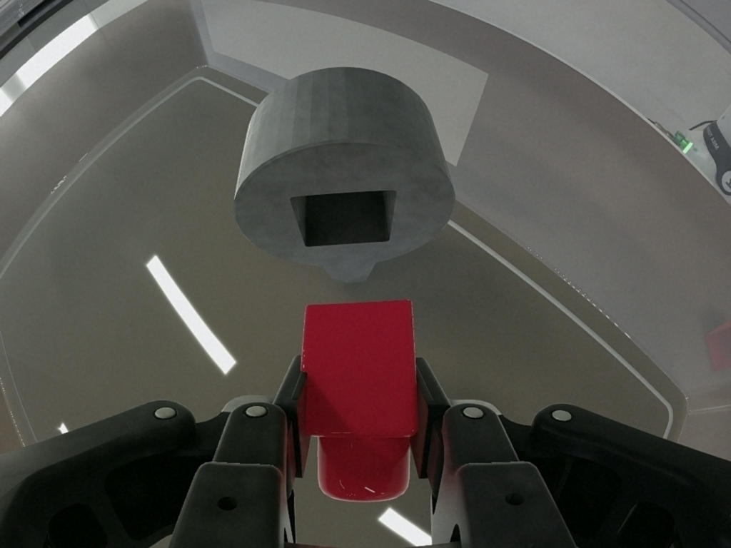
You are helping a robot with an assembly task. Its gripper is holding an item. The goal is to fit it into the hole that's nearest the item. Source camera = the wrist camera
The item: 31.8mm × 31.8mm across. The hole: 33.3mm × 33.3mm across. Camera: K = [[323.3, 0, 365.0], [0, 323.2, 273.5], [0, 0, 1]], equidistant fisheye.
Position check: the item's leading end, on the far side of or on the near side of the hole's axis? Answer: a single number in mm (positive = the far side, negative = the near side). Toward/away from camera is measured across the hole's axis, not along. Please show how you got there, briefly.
Leading end at [364, 321], hole at [345, 221]
Gap along the axis ≈ 33.7 mm
Pushed straight in, it lands at [357, 233]
Its miss has a component of 13.1 px to the far side
Scale that way ≈ 1.42 px/mm
Offset = 13.1 / 1.42 = 9.2 mm
Answer: +9.2
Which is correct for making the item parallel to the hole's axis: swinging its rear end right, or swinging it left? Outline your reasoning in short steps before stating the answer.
Leading end at [364, 321]
50 mm back along its center line: [363, 475]
If it were straight, that would be at [376, 472]
The difference has a component of 13.3 px left
At about 3.3 px/mm, that's 13.3 / 3.3 = 4.0 mm
Its rear end leans asin(4.0 / 50) = 5° that way, so its leading end points right
Answer: right
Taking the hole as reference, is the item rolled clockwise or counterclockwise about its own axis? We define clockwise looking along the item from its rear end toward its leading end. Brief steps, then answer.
Across its leading end, its midline runs from [318, 323] to [412, 319]
Matched to the hole, that would run from [317, 321] to [411, 321]
So it's rolled about 8° counterclockwise
Answer: counterclockwise
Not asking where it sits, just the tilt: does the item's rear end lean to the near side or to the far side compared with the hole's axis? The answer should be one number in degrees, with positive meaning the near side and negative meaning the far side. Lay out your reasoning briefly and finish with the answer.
Leading end at [364, 321]
50 mm back along its center line: [363, 475]
If it were straight, that would be at [376, 472]
The difference has a component of 4.1 px to the near side
At about 0.68 px/mm, that's 4.1 / 0.68 = 6.0 mm
Its rear end leans asin(6.0 / 50) = 7° that way, so its leading end points to the far side
Answer: +7
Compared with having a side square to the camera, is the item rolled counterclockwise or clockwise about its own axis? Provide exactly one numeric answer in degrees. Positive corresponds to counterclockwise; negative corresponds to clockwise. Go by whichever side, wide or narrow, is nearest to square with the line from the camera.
+8
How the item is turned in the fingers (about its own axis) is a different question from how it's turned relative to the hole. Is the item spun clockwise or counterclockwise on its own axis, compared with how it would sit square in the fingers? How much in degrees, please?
counterclockwise, 10 degrees
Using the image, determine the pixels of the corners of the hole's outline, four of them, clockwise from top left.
[289, 197], [397, 189], [389, 241], [305, 247]
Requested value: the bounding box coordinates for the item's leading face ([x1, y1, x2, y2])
[304, 299, 412, 338]
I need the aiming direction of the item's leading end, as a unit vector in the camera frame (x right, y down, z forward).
[0.00, -0.87, 0.50]
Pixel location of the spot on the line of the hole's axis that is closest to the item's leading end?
[351, 315]
